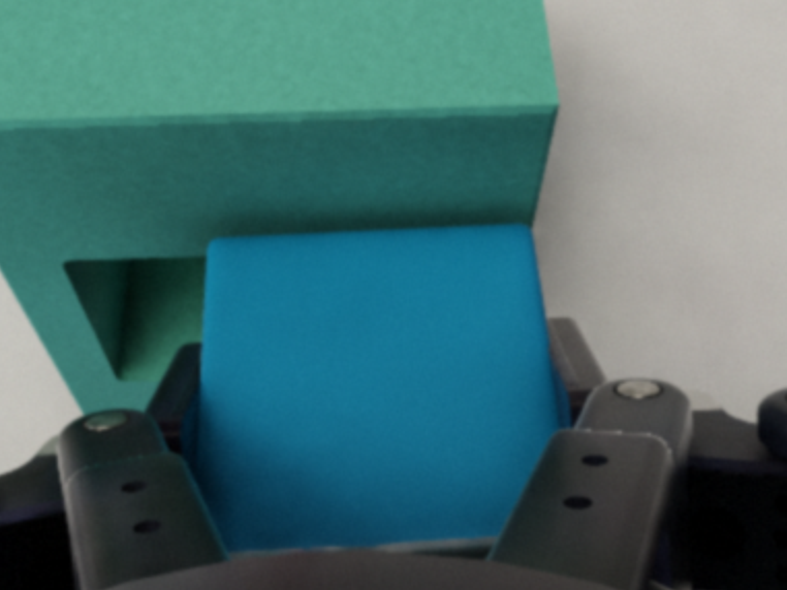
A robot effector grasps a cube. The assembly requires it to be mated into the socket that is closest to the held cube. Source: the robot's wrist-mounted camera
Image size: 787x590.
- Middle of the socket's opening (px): [232, 323]
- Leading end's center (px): [372, 307]
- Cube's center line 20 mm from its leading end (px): [378, 418]
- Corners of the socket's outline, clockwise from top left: [59, 260], [371, 251], [372, 374], [118, 381]
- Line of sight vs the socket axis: 65.1°
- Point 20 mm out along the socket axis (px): [227, 431]
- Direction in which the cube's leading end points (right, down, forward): [-0.04, -0.78, 0.63]
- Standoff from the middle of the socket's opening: 4.2 mm
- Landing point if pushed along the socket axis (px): [371, 284]

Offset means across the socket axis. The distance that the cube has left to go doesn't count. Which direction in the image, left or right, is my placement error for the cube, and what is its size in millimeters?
Right, 24.5 mm

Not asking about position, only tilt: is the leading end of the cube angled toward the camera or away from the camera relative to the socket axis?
Away

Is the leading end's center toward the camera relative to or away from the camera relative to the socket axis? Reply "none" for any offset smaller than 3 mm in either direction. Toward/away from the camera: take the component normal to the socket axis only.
Toward

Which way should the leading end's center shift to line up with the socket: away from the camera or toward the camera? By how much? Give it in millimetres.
15.3 mm away

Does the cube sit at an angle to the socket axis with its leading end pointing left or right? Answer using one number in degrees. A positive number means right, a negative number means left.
-0.6
